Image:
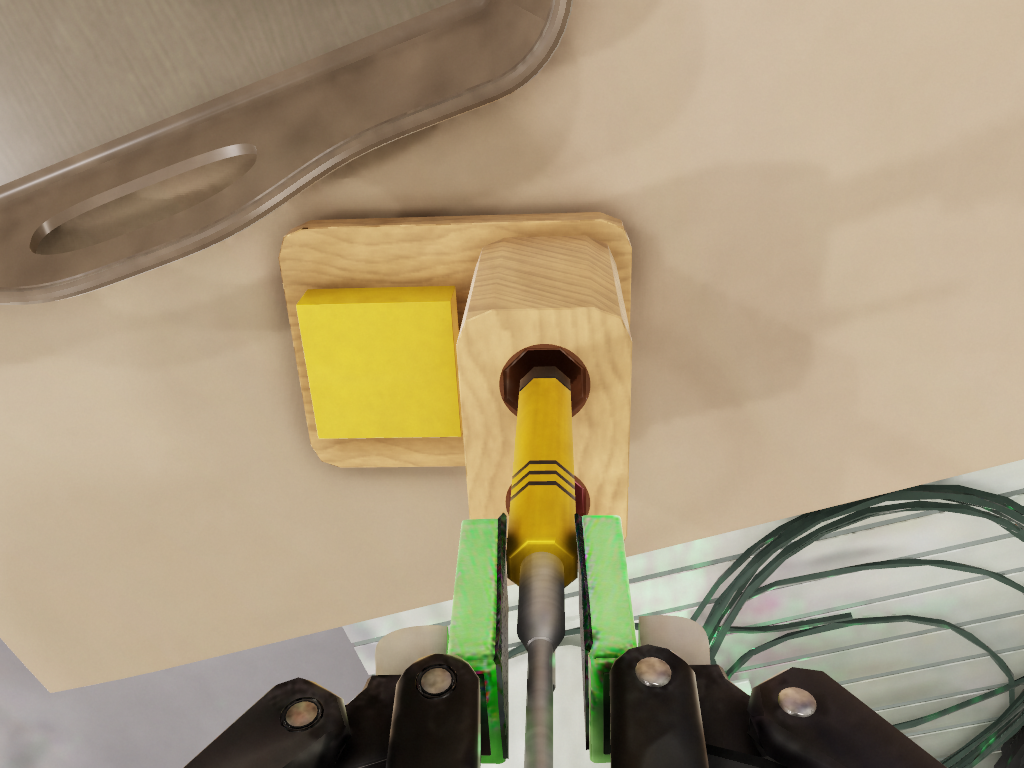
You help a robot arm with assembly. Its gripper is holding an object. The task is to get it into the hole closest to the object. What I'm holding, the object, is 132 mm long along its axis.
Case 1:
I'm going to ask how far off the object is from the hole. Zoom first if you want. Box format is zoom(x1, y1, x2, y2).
zoom(440, 280, 680, 520)
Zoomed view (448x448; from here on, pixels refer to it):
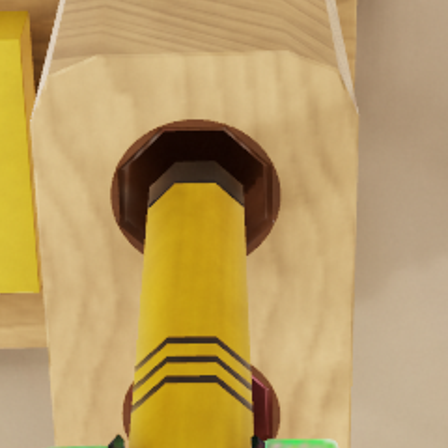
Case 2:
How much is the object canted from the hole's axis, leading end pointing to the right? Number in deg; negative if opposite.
0.1
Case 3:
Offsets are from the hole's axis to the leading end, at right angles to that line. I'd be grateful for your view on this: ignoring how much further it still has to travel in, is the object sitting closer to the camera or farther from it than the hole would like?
closer
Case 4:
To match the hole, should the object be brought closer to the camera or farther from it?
Farther
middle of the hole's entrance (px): (195, 196)
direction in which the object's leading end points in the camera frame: [0.04, -0.44, 0.90]
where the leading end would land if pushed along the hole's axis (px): (196, 187)
